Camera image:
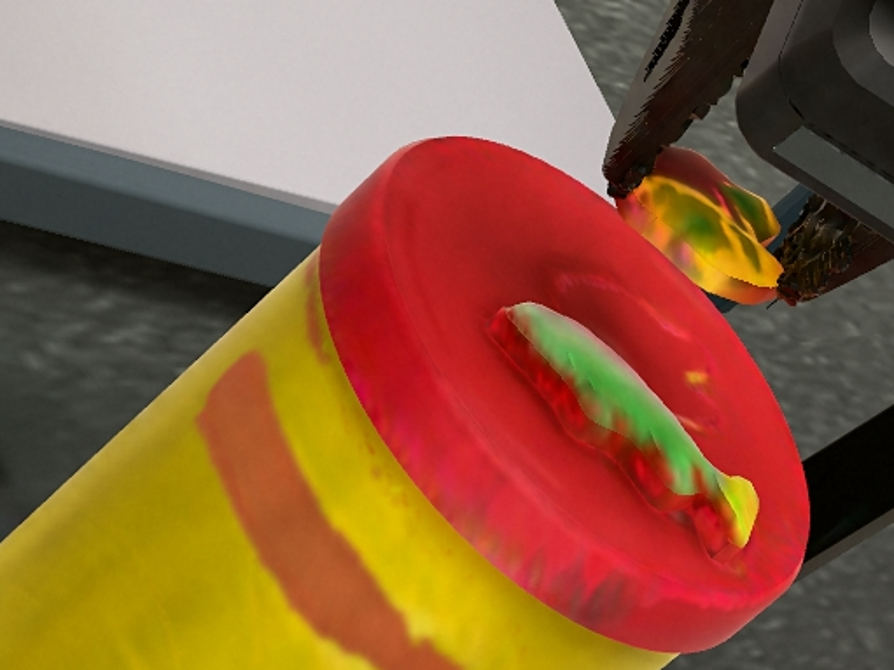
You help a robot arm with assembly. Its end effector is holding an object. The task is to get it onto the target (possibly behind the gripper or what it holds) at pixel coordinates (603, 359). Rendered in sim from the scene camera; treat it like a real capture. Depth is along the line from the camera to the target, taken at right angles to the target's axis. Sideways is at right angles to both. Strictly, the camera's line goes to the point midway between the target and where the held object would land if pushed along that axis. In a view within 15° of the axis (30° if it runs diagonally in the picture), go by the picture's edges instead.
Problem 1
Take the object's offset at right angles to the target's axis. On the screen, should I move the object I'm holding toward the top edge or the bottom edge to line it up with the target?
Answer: bottom
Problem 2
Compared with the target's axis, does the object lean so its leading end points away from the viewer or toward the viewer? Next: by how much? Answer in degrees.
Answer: 3° away
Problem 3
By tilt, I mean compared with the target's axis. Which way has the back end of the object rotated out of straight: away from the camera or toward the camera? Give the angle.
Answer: Toward the camera, 3°
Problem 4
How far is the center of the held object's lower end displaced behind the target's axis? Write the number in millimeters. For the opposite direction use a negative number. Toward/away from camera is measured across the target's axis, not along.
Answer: +5.7
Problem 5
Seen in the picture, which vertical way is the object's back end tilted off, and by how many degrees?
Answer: Up, 3°
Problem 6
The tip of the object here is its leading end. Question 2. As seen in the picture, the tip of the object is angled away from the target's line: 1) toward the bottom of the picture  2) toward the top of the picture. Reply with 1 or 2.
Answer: 1
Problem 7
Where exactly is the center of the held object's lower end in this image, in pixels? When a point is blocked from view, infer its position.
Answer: [693, 232]
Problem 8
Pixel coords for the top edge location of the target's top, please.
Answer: [409, 143]
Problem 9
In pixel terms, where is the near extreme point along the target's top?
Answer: [499, 454]
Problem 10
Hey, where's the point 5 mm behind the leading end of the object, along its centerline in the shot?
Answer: [714, 210]
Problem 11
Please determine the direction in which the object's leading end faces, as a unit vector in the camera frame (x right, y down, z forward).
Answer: [-0.62, 0.63, 0.46]
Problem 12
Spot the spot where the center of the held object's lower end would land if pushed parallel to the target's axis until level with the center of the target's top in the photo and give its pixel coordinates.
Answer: [593, 322]
